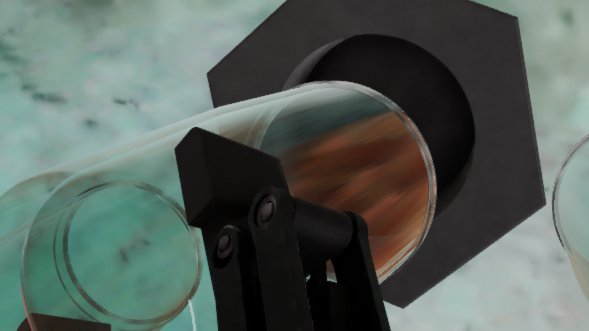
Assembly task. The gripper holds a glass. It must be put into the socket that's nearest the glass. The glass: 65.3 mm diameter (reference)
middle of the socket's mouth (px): [371, 137]
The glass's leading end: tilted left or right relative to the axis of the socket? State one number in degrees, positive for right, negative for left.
13
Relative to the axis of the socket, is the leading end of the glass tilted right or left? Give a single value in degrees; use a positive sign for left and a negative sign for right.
-13
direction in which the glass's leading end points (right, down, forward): [0.39, -0.13, 0.91]
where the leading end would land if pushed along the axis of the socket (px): [346, 174]
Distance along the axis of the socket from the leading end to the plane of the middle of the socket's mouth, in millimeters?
Hard to tell when looking along the axis: about 0 to 22 mm. A look from the side would settle it.
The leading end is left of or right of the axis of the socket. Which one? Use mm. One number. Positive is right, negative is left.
-8
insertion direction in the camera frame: [0.18, -0.16, 0.97]
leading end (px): [339, 181]
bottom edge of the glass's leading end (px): [339, 279]
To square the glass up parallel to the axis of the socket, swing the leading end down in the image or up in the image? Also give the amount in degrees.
1° up
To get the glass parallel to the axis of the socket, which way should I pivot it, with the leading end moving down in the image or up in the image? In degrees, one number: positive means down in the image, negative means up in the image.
-1
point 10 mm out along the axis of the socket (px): [365, 143]
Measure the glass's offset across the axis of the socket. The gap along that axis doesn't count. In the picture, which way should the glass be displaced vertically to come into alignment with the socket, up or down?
Up
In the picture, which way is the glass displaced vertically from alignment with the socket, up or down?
Down
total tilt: 13°
